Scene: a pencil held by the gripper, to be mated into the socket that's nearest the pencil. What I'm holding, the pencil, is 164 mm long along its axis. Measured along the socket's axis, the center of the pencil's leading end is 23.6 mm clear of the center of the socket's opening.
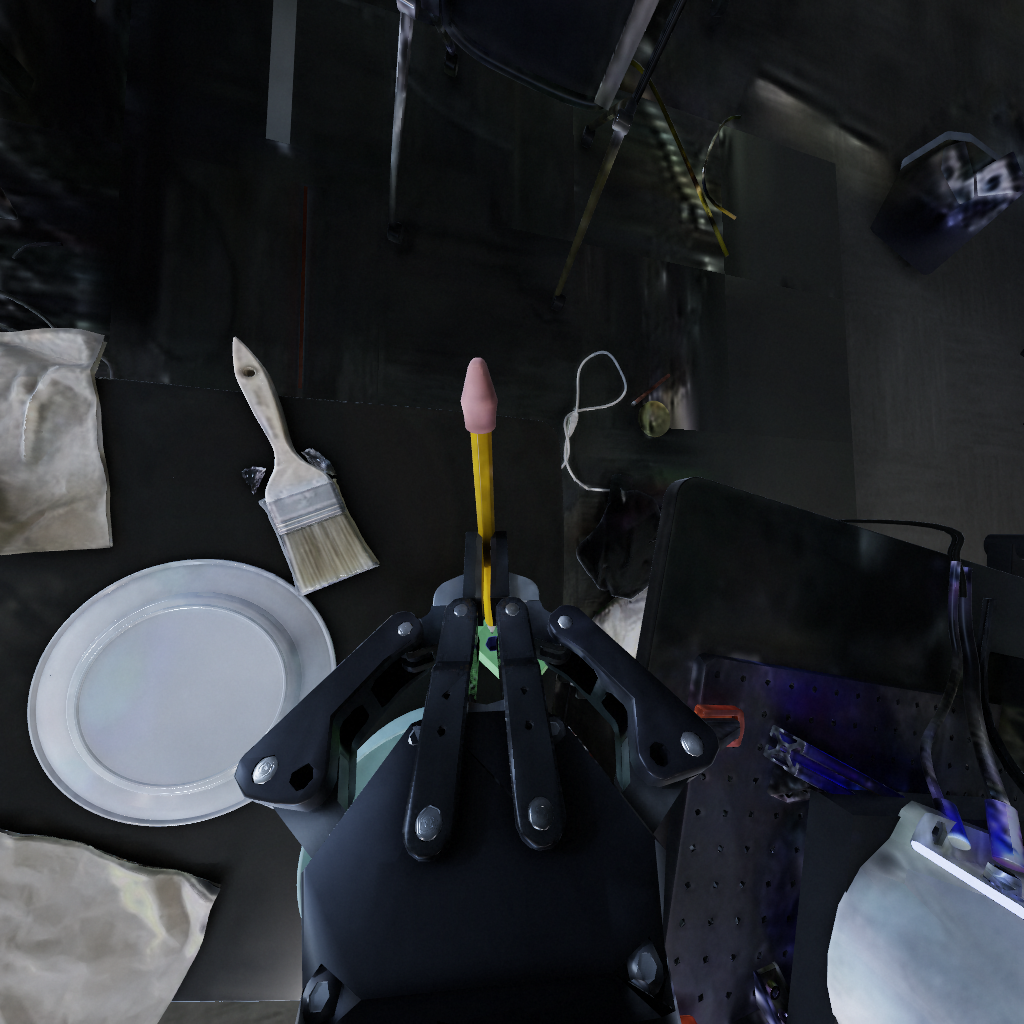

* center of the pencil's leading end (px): [492, 633]
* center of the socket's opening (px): [493, 643]
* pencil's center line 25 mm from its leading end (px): [491, 610]
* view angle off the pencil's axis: 30°
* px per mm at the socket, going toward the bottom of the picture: 1.5
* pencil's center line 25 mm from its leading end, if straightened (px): [490, 620]
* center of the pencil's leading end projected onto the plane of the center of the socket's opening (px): [493, 643]
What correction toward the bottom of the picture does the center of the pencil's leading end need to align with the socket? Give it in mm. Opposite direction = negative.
0.1
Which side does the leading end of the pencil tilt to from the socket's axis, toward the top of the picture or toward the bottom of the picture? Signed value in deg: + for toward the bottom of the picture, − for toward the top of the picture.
14
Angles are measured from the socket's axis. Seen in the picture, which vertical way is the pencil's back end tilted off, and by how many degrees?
Up, 14°
